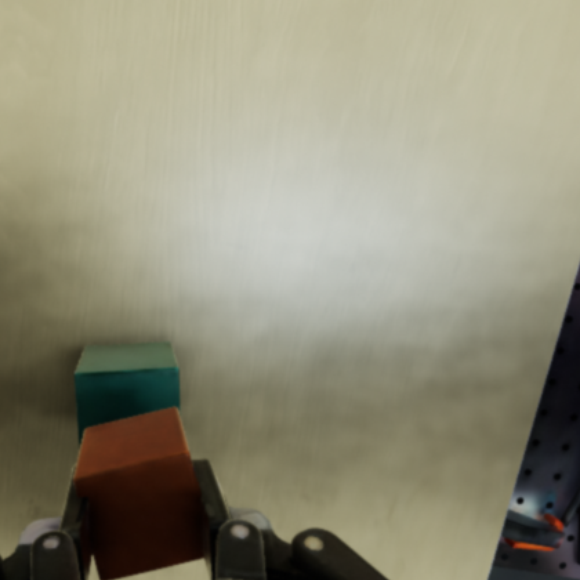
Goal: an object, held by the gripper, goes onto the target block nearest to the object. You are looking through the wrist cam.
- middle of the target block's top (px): (129, 419)
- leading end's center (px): (141, 459)
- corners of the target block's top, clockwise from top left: (73, 373), (179, 367), (183, 464), (79, 470)
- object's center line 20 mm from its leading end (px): (142, 486)
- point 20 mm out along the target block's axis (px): (128, 438)
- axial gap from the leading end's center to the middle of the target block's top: 33 mm
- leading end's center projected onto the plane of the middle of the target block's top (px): (139, 425)
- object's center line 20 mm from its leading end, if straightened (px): (142, 487)
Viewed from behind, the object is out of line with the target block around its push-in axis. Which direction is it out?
Counterclockwise
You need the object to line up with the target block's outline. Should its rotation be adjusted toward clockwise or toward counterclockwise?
It should be adjusted toward clockwise.
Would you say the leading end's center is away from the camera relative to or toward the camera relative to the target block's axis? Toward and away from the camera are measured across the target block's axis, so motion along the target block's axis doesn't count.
away
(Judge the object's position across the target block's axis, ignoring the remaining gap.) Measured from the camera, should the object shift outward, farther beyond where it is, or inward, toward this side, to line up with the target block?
Inward
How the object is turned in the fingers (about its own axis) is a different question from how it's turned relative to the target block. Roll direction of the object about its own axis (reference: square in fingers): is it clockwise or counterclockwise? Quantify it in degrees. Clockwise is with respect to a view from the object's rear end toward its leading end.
counterclockwise, 11 deg
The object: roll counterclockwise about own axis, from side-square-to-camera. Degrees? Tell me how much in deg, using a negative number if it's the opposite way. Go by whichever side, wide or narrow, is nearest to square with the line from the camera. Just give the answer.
10
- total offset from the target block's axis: 6 mm
